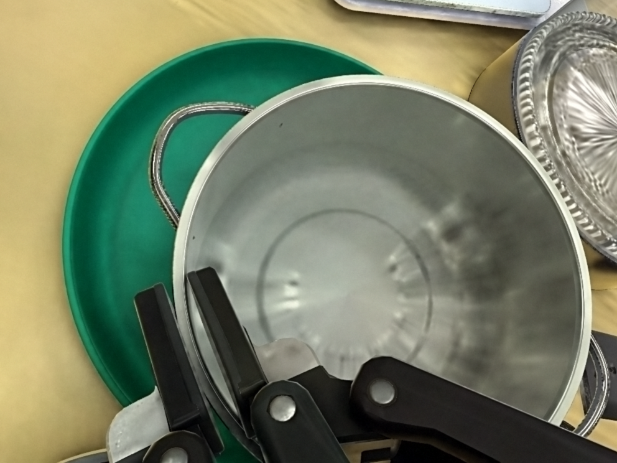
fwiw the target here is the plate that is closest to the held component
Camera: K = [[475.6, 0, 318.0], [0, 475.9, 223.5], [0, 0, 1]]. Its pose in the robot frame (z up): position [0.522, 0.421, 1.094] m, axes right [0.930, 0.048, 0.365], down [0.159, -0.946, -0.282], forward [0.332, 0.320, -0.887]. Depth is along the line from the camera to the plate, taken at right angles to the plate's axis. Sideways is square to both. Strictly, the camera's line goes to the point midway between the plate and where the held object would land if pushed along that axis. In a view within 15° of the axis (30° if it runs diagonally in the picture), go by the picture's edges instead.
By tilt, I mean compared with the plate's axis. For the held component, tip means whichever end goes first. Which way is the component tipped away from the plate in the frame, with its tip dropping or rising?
dropping

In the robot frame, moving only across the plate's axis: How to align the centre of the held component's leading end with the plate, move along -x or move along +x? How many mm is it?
-x, 9.9 mm

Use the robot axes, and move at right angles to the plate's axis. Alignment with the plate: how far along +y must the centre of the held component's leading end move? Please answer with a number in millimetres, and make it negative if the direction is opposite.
24.4

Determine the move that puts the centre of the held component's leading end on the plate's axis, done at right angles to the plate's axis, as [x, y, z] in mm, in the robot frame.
[-9.9, 24.4, 0.0]

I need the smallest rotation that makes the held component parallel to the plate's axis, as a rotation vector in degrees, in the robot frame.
[-1, 9, 0]

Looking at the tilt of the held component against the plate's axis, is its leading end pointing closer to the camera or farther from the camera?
Farther

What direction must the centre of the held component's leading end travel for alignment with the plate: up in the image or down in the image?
Up
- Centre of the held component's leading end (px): (347, 294)
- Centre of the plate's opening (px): (318, 235)
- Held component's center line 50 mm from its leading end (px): (393, 269)
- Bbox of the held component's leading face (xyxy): [214, 174, 466, 436]
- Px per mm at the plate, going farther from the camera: 2.2
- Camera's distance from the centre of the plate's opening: 19.3 cm
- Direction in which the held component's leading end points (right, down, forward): [-0.21, 0.29, 0.94]
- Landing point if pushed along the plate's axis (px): (339, 297)
